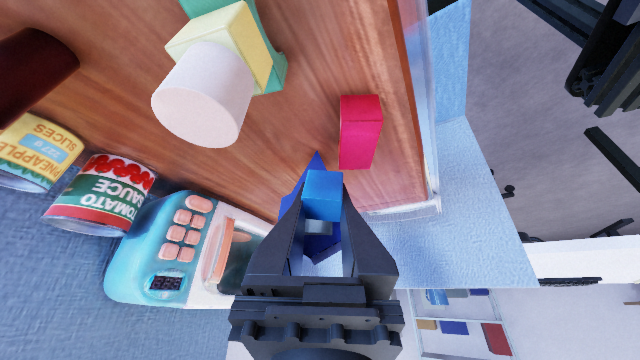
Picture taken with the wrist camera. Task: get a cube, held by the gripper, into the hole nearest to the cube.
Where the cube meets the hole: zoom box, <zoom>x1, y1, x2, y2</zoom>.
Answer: <zoom>260, 160, 370, 270</zoom>
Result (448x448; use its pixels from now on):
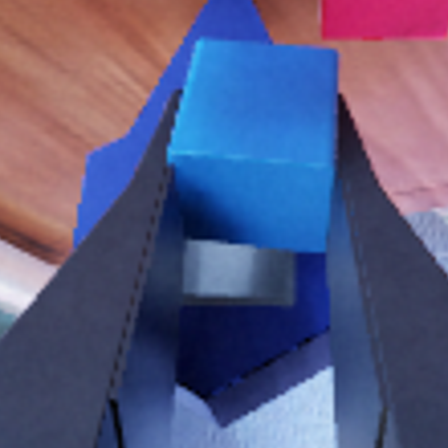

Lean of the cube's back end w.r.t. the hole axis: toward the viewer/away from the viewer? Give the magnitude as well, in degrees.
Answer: 9.4 degrees away

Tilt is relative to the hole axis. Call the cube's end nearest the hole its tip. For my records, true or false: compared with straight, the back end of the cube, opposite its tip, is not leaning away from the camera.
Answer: False

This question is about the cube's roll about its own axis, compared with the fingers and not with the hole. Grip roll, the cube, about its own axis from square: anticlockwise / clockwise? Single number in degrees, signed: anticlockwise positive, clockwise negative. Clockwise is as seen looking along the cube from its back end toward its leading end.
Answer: -6.0

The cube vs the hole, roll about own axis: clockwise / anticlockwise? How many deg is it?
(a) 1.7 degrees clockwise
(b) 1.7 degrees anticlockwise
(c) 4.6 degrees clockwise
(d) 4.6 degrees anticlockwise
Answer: c

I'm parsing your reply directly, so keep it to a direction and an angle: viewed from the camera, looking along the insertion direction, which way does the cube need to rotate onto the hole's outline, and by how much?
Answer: counterclockwise 4.6°

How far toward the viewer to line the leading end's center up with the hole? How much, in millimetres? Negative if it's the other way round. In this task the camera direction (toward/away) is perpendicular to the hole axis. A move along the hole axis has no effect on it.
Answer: 2.2

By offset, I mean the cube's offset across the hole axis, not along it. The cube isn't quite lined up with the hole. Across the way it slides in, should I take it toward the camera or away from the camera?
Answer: toward

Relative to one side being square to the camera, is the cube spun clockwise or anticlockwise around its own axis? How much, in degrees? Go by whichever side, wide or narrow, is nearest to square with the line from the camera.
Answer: 7.4 degrees clockwise

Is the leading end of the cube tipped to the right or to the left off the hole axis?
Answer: left

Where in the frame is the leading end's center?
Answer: (260, 187)

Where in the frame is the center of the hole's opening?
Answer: (214, 226)

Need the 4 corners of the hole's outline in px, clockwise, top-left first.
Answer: (151, 163), (286, 163), (284, 296), (136, 293)

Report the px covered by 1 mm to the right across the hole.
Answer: 4.6

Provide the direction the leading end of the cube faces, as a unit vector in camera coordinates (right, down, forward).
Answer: [0.02, 0.68, 0.73]

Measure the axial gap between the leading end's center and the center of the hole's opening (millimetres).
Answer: 9.1

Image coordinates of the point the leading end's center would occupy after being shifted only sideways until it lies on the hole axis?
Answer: (209, 209)
